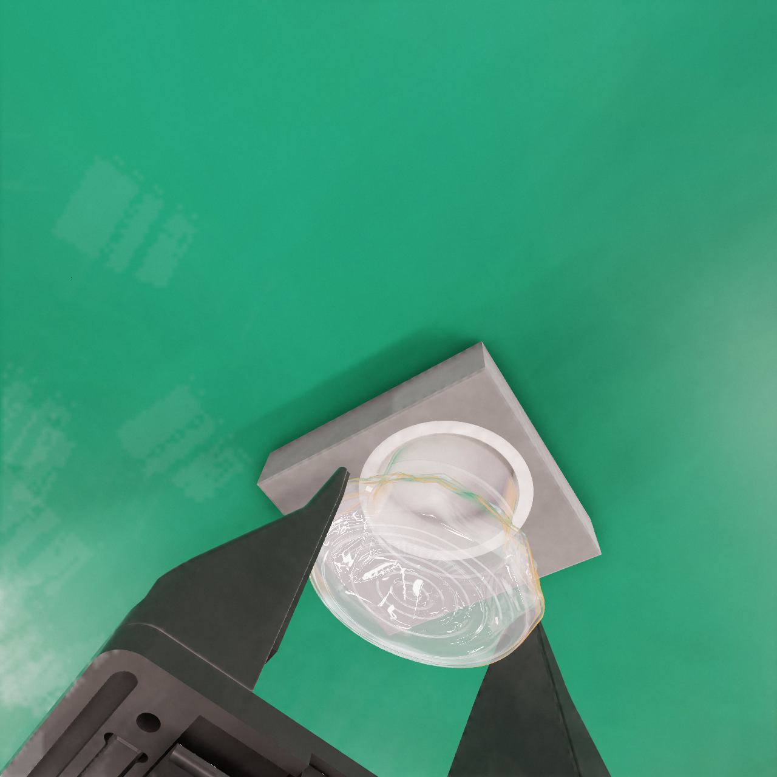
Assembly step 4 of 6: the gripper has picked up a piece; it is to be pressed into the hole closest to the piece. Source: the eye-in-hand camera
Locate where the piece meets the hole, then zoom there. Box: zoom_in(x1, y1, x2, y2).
zoom_in(320, 320, 680, 680)
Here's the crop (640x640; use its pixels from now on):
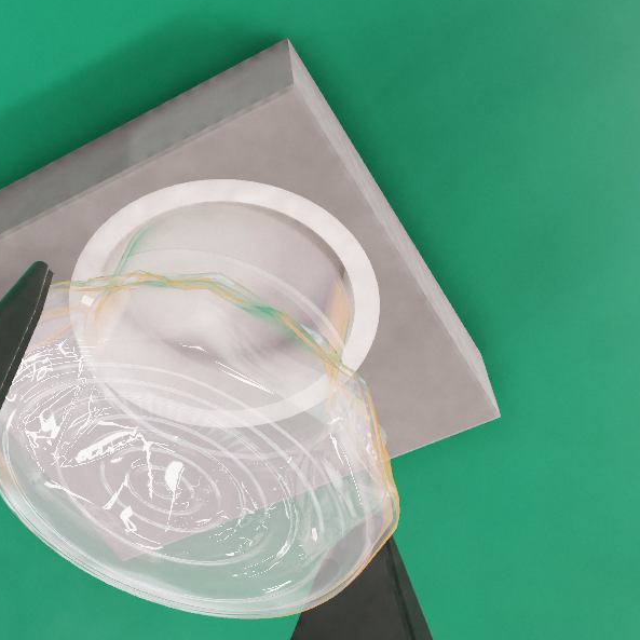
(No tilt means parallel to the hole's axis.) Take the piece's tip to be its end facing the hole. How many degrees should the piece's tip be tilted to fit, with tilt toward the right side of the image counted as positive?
-15°
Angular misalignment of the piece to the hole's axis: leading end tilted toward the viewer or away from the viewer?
Toward
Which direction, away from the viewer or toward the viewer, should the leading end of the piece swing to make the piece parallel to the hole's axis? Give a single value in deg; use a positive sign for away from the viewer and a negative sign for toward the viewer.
+7
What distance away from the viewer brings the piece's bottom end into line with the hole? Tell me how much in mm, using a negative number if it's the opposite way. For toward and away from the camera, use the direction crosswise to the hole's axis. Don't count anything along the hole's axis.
+10.5
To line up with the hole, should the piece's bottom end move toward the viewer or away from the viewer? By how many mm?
10.5 mm away
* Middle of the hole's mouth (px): (222, 311)
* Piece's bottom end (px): (232, 297)
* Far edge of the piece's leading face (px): (236, 379)
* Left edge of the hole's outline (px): (92, 311)
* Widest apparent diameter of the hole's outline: 262 px
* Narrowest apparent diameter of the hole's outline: 209 px
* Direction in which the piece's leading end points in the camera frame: [0.32, -0.56, 0.77]
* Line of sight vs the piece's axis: 46 degrees
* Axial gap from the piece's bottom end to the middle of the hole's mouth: 9.5 mm
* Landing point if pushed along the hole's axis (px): (231, 265)
